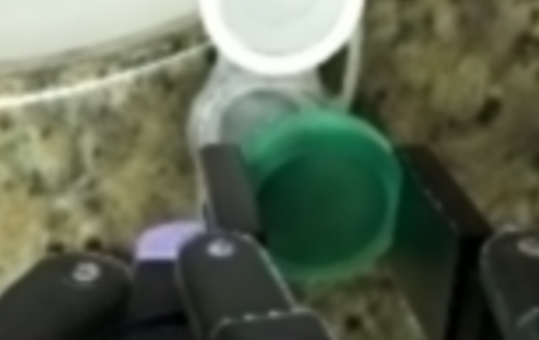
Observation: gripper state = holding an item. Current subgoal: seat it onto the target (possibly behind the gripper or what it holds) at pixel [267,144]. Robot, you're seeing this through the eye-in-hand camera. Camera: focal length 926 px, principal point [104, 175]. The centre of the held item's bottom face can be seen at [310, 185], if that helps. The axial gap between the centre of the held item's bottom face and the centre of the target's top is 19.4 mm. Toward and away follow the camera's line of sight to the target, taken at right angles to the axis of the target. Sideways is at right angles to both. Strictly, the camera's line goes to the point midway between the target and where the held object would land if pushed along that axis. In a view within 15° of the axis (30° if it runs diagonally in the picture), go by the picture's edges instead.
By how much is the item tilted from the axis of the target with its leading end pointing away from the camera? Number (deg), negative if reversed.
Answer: -5

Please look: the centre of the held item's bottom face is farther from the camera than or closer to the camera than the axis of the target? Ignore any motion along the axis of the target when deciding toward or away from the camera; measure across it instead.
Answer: farther

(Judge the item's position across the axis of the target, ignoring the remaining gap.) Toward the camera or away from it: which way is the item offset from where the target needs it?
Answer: Away
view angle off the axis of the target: 23°
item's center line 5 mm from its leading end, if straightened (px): [315, 196]
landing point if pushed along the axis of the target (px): [294, 146]
